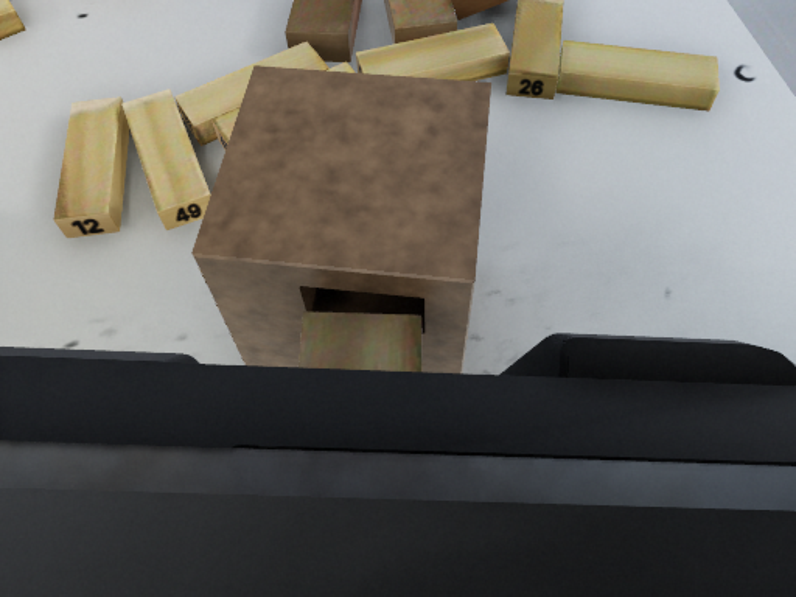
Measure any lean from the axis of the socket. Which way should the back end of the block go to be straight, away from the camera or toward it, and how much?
Toward the camera, 3 degrees.
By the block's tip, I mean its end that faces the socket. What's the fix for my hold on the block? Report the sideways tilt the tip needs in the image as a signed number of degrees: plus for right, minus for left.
7°
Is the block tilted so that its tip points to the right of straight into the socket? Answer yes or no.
no
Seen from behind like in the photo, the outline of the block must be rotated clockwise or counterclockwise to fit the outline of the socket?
counterclockwise
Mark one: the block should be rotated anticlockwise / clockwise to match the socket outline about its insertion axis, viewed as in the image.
anticlockwise
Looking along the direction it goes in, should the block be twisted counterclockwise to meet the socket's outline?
Yes.
